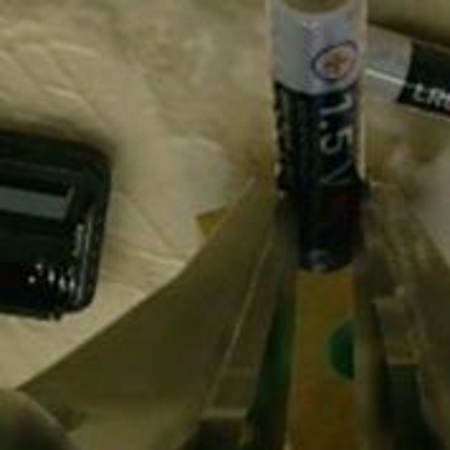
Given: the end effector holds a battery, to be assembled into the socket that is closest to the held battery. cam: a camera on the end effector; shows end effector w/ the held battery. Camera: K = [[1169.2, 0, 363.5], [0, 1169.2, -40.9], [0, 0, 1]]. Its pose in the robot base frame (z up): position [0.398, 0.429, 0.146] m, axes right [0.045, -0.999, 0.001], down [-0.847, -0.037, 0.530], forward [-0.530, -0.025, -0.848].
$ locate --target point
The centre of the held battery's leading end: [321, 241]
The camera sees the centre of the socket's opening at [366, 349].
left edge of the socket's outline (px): [326, 349]
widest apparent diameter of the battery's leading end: 82 px
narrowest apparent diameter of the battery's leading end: 68 px
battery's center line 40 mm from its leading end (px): [316, 10]
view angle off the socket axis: 39.5°
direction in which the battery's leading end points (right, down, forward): [-0.01, 0.76, 0.65]
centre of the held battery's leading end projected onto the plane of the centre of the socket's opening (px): [322, 362]
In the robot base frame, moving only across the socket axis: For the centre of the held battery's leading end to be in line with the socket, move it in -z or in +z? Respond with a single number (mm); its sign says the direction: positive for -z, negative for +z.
2
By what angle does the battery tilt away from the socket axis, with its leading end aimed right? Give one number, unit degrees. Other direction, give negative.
0.3
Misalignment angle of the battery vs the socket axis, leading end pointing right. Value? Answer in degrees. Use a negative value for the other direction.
0.3
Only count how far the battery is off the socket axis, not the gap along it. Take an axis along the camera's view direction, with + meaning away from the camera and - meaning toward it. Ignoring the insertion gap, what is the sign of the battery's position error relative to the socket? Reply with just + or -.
-
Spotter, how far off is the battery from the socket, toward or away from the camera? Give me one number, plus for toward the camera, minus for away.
+2 mm
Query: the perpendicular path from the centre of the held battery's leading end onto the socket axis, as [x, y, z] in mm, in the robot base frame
[0.2, -6.1, -2.4]
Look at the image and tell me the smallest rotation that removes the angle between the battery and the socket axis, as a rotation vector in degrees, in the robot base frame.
[0, 9, 0]
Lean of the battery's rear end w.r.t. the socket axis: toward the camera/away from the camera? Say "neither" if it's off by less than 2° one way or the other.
toward
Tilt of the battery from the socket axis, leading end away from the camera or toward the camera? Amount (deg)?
away, 8.6°
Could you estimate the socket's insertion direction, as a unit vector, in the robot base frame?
[-1.00, -0.03, 0.00]
